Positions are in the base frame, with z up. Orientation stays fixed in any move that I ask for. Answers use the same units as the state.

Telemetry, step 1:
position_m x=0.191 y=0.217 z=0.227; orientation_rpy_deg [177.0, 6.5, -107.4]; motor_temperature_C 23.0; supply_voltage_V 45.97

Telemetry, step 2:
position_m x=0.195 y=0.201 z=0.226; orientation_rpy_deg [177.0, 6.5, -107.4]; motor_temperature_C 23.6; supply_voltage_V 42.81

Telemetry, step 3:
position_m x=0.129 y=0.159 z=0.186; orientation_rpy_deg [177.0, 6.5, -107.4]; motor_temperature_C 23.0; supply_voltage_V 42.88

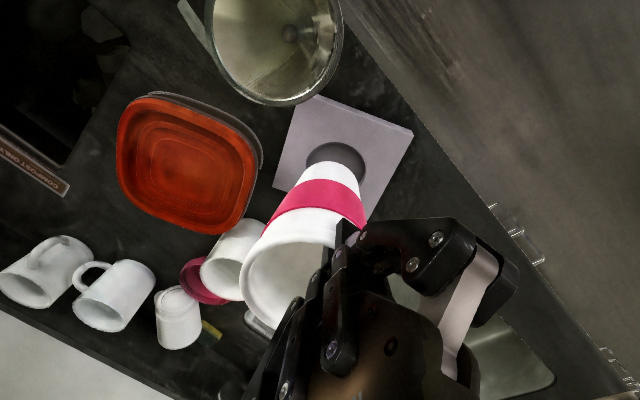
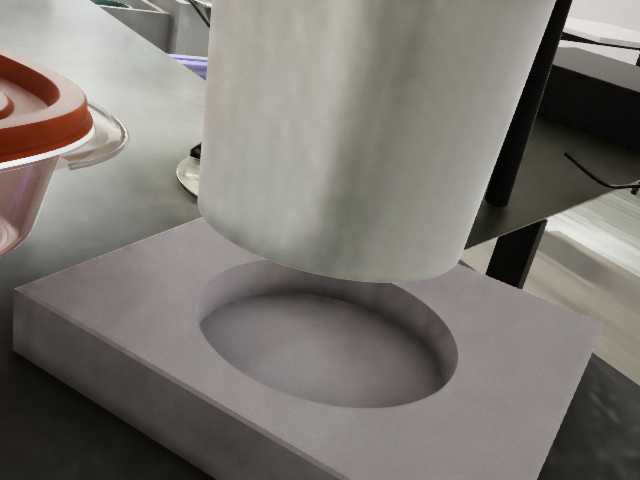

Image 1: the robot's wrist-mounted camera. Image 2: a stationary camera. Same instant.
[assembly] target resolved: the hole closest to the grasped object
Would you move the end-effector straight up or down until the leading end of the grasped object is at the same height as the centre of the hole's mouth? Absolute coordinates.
x=0.129 y=0.159 z=0.155
